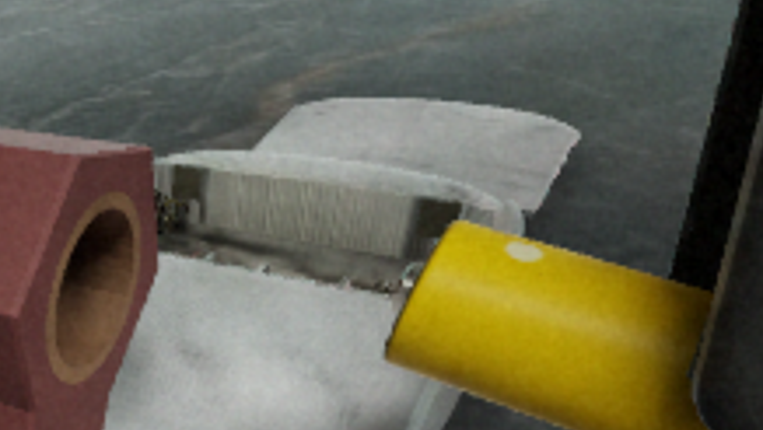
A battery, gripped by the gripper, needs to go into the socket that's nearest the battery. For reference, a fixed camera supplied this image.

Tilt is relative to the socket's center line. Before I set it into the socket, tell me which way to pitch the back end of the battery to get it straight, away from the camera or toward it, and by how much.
Toward the camera by 4°
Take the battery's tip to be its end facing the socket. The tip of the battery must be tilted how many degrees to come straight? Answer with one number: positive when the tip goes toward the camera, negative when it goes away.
-4°
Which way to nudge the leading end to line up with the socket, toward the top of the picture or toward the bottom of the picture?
Down
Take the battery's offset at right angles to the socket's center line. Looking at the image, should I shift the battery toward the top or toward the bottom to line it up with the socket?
Shift it toward the bottom of the image.
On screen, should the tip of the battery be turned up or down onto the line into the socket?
down
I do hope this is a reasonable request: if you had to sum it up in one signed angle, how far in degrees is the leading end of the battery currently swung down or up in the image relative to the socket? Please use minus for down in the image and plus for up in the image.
+8°
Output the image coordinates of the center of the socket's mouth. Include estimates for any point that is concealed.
(96, 290)
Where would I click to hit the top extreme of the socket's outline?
(117, 208)
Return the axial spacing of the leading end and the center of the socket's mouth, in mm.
21.4 mm
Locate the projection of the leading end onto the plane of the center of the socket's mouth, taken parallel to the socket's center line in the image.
(110, 232)
